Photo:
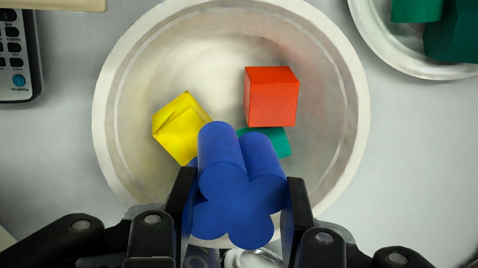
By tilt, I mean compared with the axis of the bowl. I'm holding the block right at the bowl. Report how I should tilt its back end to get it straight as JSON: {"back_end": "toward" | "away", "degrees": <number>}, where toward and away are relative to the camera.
{"back_end": "toward", "degrees": 2.5}
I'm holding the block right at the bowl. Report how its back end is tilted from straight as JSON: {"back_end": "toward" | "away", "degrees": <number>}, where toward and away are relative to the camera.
{"back_end": "away", "degrees": 2.5}
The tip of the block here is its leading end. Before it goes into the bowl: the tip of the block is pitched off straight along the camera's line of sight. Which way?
Toward the lens
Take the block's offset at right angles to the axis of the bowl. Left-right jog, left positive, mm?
-6 mm
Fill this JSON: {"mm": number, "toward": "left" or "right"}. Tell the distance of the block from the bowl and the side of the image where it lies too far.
{"mm": 6, "toward": "left"}
